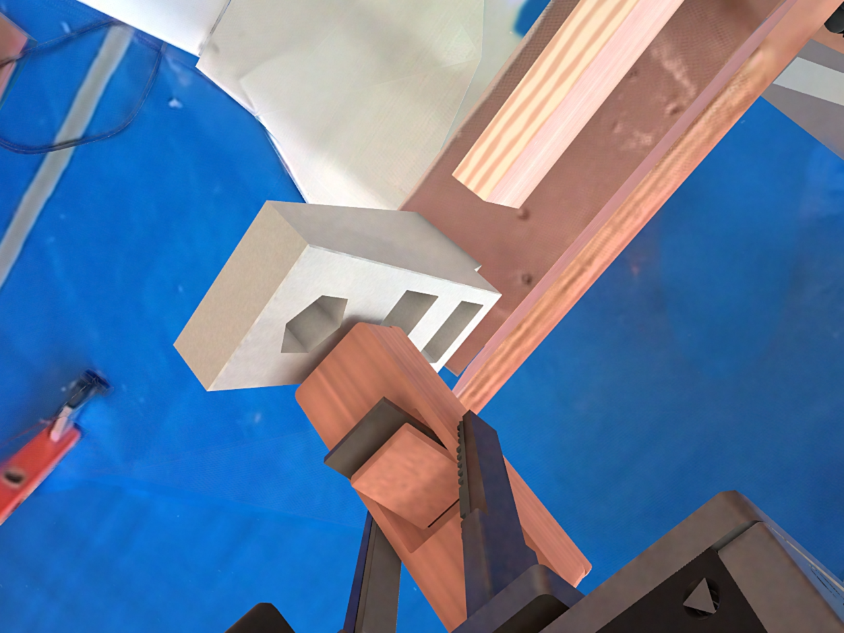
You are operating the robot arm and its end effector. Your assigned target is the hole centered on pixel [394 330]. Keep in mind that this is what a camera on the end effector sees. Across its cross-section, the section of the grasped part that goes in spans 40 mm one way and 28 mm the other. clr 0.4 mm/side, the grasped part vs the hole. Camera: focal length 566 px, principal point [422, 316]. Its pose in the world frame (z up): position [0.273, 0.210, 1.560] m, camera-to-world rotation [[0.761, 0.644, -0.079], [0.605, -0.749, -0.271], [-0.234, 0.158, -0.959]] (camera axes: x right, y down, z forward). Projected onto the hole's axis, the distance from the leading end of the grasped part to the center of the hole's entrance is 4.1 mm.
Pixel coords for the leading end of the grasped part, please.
[348, 359]
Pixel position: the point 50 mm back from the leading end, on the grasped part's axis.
[425, 464]
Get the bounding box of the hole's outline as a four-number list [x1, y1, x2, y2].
[347, 289, 439, 366]
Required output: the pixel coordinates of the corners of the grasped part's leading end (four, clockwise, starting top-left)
[361, 318], [400, 326], [337, 393], [292, 394]
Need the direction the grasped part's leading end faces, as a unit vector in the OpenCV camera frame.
[-0.59, -0.70, 0.40]
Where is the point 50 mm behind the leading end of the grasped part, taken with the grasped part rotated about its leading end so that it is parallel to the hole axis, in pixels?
[434, 456]
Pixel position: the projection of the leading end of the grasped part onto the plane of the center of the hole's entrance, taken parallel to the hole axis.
[341, 351]
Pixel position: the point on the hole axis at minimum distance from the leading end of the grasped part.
[401, 336]
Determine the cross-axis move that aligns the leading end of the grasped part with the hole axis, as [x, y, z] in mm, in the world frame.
[8.3, 12.1, -25.3]
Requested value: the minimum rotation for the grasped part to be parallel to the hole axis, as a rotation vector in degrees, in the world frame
[-1, 3, 4]
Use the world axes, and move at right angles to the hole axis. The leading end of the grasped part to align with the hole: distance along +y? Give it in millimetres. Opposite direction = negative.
+12
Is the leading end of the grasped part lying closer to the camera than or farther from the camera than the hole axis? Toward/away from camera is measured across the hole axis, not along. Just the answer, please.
closer
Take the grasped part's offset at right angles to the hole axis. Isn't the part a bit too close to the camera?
Yes
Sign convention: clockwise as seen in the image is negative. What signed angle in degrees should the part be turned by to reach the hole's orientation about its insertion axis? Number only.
3
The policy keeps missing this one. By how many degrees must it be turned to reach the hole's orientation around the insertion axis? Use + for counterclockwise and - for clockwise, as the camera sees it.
3°
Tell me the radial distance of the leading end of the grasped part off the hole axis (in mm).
29 mm
